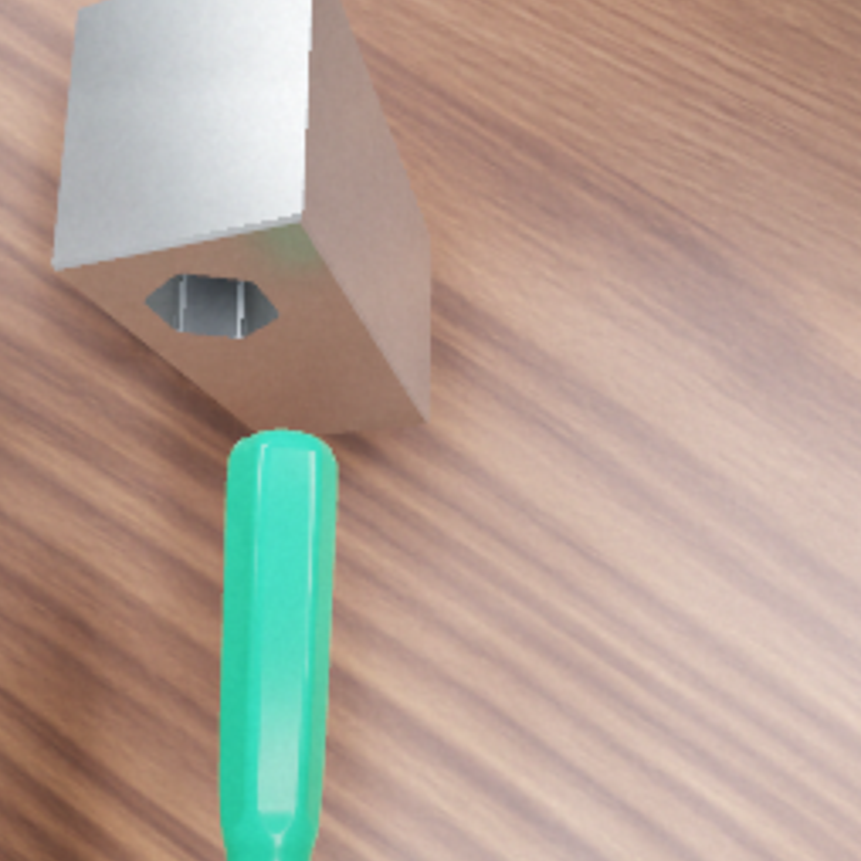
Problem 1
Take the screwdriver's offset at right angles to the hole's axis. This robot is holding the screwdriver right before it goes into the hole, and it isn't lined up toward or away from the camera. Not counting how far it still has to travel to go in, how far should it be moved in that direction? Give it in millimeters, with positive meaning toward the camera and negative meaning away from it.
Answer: +2 mm

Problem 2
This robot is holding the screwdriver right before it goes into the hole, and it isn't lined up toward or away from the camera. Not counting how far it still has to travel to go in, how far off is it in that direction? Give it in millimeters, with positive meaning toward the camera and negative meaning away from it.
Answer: -2 mm

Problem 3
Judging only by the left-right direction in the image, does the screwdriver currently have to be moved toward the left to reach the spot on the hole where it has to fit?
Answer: Yes

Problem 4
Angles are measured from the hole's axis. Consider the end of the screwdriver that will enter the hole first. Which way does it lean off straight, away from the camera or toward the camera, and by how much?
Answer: Toward the camera, 3°

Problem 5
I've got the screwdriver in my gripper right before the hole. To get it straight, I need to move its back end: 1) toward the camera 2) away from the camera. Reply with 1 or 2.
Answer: 1
